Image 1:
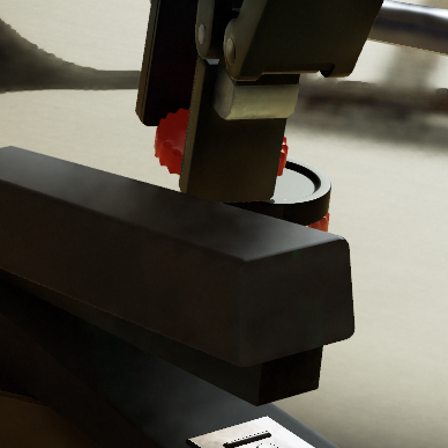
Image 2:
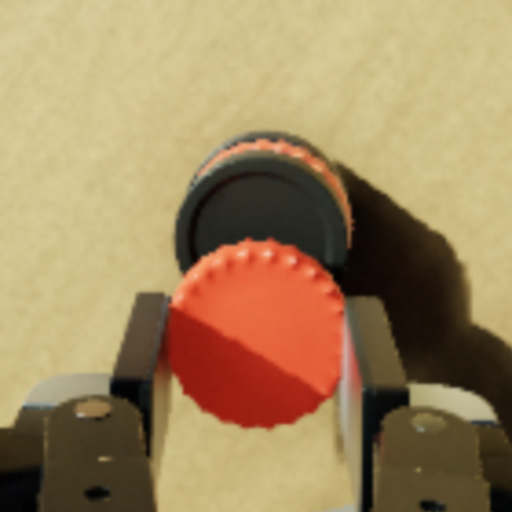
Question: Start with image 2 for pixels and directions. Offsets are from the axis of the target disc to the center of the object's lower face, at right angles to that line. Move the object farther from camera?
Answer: No
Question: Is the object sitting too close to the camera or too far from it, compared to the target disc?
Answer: Too far
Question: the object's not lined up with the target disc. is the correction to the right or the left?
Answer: to the left
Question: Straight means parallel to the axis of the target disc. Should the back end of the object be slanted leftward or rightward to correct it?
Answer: It should be slanted leftward.
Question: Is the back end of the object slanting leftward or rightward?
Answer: It slants rightward.
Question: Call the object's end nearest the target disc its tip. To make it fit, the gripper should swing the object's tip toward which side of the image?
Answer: Right
